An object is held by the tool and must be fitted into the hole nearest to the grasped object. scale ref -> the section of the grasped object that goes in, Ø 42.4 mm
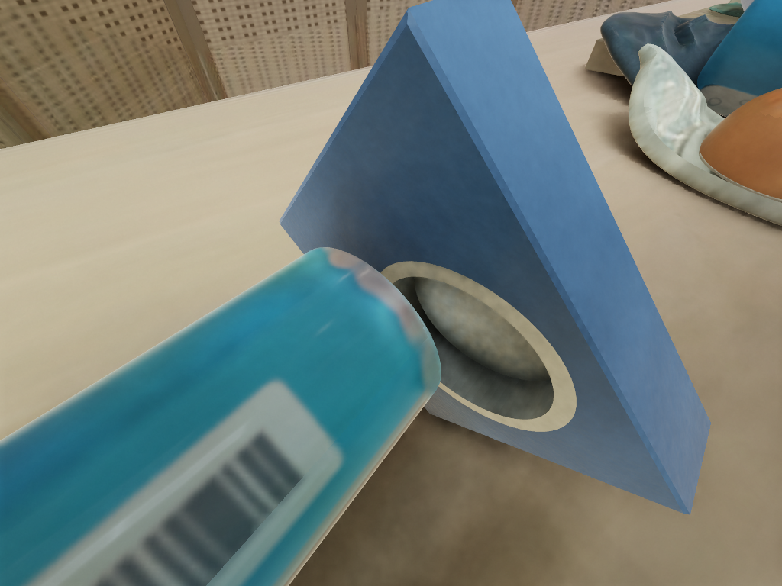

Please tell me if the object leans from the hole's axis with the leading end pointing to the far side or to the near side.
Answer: Far side

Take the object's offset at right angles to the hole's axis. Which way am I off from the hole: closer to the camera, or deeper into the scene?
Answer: Closer to the camera.

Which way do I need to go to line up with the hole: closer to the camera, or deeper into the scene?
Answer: Deeper into the scene.

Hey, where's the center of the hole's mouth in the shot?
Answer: (455, 351)

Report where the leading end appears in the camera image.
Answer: (367, 324)

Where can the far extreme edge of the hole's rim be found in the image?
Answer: (426, 370)

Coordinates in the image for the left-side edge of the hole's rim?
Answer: (387, 290)

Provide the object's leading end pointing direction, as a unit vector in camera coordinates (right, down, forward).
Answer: [0.64, -0.56, 0.53]

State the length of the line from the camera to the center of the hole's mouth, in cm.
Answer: 7.7 cm

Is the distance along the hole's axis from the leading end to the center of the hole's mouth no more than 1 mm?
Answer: No

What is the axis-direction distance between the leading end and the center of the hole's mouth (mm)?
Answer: 10.8 mm

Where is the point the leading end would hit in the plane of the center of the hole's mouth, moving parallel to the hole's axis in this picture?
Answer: (397, 296)
